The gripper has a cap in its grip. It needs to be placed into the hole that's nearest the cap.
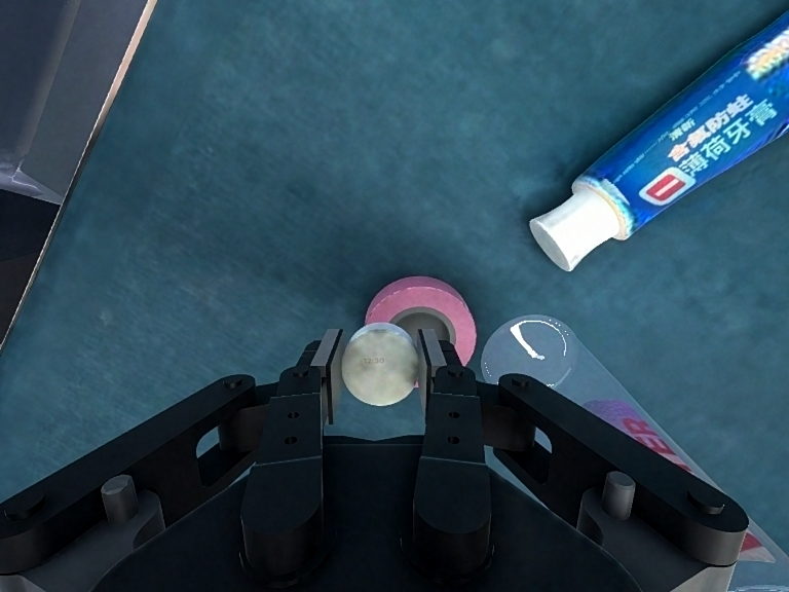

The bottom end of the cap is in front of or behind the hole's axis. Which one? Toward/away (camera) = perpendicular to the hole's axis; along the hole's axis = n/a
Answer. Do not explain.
In front
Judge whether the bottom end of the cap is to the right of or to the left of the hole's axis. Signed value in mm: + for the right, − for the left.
-19.1
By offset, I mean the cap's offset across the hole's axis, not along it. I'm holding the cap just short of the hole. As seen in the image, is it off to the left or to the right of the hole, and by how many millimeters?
To the left, 19.1 mm
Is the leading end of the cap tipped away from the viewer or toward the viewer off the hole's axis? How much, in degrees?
Away, 16°
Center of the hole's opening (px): [419, 340]
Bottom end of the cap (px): [381, 357]
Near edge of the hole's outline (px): [418, 312]
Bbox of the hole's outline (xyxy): [389, 312, 450, 366]
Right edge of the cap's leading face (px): [417, 355]
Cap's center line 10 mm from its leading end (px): [380, 363]
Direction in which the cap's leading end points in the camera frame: [-0.01, -0.09, 1.00]
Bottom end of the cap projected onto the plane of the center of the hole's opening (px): [383, 321]
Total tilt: 16°
